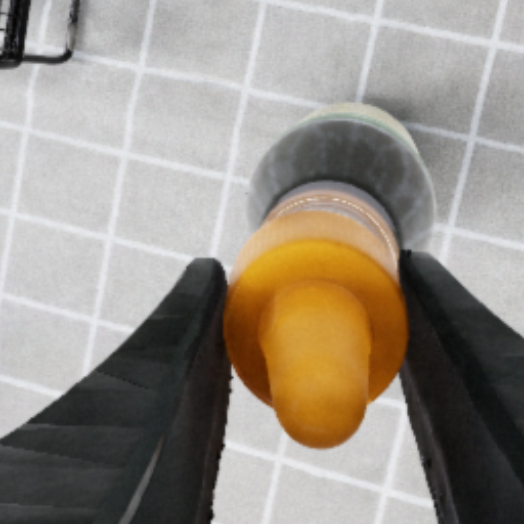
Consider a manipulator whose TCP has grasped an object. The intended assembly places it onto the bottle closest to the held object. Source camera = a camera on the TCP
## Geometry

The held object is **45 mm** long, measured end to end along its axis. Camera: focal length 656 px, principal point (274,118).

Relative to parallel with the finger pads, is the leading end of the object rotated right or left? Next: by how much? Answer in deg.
0°
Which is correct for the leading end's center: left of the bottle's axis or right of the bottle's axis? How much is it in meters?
Left, 0.001 m
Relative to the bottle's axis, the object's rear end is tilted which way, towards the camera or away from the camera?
Towards
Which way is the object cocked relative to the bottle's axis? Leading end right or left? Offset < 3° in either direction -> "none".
Left
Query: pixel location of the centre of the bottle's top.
(323,266)
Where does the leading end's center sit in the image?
(313,293)
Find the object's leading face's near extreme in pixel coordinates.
(335,211)
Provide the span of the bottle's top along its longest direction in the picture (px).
125 px
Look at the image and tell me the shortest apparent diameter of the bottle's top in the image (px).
118 px
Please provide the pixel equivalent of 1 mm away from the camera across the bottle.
4.6
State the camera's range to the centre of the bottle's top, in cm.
14.3 cm
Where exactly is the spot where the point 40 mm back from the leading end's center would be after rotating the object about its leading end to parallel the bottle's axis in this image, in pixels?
(283,401)
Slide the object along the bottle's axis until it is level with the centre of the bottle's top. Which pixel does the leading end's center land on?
(321,265)
